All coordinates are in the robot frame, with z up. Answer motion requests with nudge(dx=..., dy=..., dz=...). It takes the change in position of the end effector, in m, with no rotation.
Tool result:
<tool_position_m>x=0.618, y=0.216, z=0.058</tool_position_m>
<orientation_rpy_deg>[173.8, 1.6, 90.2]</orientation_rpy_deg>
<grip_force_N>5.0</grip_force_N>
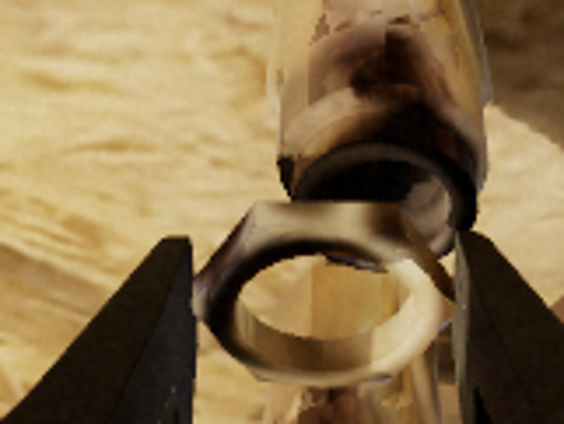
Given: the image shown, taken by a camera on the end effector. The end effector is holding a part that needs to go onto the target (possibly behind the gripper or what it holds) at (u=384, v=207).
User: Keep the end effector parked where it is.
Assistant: nudge(dx=0.000, dy=0.000, dz=0.000)
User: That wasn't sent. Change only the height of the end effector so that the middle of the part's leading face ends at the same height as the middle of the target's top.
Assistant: nudge(dx=0.000, dy=0.000, dz=-0.007)
